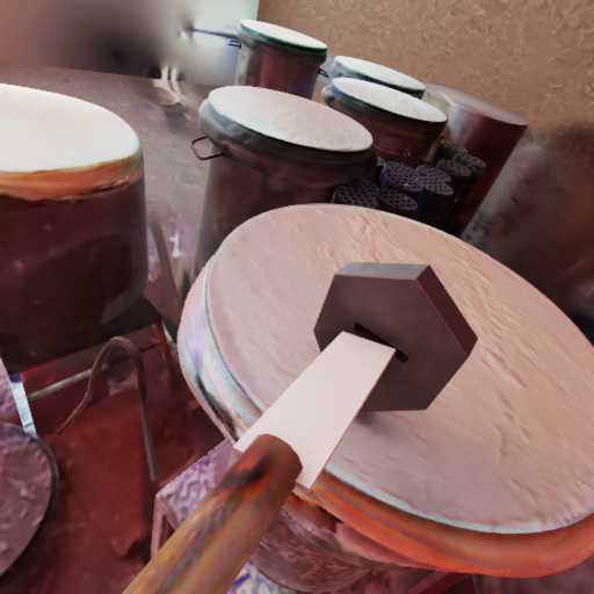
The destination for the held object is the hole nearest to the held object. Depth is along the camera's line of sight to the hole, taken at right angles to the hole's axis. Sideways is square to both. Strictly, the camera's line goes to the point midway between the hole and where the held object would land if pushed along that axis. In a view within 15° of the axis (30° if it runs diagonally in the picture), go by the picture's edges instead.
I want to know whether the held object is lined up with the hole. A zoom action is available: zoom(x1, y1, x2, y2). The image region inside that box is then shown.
zoom(170, 280, 400, 510)
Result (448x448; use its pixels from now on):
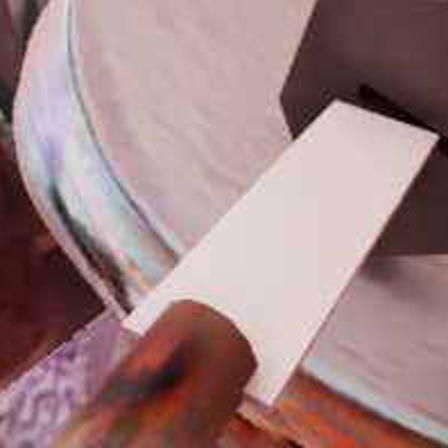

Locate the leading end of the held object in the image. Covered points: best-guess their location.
(385,119)

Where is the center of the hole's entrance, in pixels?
(408,122)

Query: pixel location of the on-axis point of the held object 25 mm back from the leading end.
(349,166)

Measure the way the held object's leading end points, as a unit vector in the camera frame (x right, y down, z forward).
[0.49, -0.36, 0.79]

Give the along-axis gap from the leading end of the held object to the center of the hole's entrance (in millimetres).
7.7 mm

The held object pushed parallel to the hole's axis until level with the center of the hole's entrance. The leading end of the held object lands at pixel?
(397,106)

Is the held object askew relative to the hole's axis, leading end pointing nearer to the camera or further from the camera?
Further

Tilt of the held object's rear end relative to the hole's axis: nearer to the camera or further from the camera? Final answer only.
Nearer

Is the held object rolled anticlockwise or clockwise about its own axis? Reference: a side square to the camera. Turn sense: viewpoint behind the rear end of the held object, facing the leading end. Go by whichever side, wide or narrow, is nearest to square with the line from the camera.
Anticlockwise

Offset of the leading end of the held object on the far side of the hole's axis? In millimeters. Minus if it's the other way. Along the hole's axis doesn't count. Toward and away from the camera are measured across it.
-1.6

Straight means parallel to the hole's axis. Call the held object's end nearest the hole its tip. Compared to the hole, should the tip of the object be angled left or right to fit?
Right.

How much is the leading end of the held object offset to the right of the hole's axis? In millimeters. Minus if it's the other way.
-5.1

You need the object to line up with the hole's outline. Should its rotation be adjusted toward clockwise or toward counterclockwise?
It should be adjusted toward clockwise.

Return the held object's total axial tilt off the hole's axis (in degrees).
8 degrees
